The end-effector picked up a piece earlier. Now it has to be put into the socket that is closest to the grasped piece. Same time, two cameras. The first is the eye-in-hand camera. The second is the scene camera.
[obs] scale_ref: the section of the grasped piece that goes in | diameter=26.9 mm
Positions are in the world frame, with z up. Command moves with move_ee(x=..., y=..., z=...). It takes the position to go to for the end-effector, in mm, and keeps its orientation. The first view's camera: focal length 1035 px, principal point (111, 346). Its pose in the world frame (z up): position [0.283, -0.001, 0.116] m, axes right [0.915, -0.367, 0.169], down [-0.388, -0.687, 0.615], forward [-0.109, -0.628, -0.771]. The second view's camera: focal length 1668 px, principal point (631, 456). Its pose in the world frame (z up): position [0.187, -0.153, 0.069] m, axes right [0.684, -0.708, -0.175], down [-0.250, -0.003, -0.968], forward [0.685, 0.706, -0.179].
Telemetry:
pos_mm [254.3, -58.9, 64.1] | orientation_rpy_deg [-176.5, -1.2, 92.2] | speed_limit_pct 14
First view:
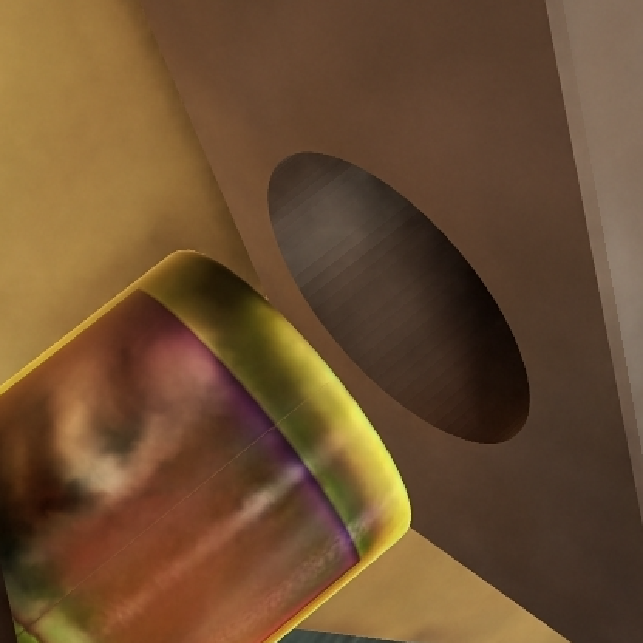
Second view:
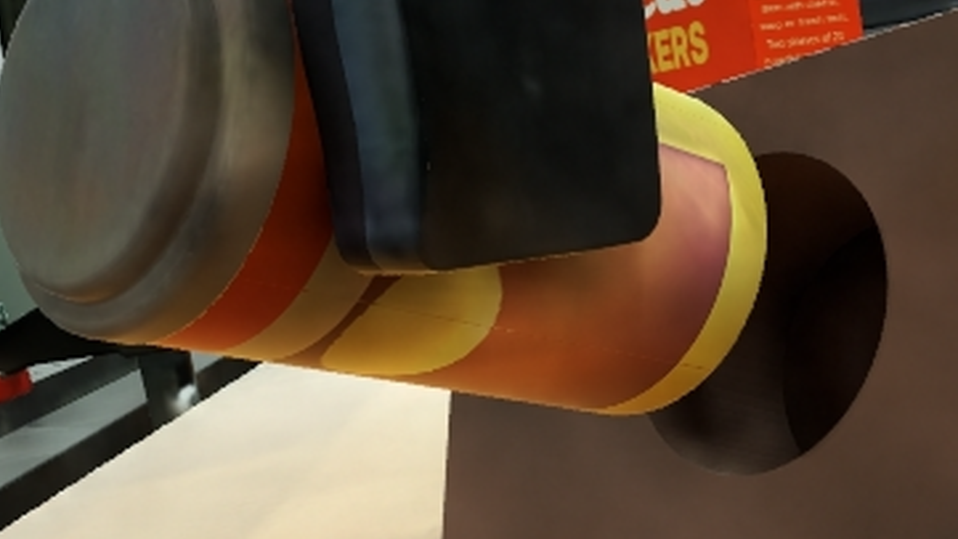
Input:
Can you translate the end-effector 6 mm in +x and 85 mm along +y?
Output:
move_ee(x=260.3, y=26.1, z=64.1)

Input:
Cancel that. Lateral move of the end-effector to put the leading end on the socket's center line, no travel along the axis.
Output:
move_ee(x=253.3, y=-61.1, z=61.7)

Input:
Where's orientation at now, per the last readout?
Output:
[-176.5, -1.2, 92.2]
